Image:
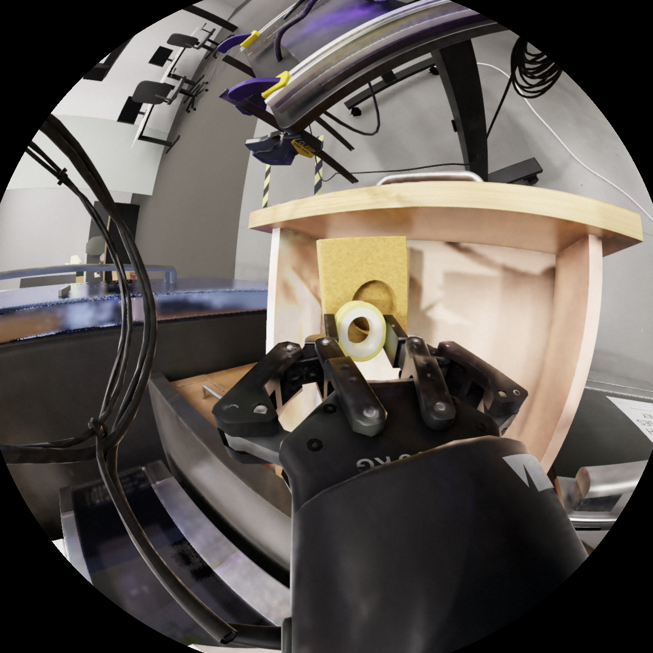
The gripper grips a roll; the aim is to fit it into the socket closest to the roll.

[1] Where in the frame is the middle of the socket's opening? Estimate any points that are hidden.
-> (374, 308)

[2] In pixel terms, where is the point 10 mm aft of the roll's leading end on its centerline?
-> (359, 331)

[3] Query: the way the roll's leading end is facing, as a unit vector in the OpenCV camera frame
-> [-0.06, -0.19, 0.98]

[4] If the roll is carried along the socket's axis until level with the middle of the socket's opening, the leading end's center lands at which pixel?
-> (353, 324)

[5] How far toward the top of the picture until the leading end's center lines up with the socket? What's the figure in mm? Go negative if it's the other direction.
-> 12

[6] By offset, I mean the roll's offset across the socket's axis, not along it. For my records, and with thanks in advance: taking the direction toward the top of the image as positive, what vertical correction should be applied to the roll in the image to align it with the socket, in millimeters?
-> +12 mm

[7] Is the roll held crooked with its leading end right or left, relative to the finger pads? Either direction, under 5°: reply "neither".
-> neither

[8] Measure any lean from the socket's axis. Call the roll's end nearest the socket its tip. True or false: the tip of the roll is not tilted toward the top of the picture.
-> True

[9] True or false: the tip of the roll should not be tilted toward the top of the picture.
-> False
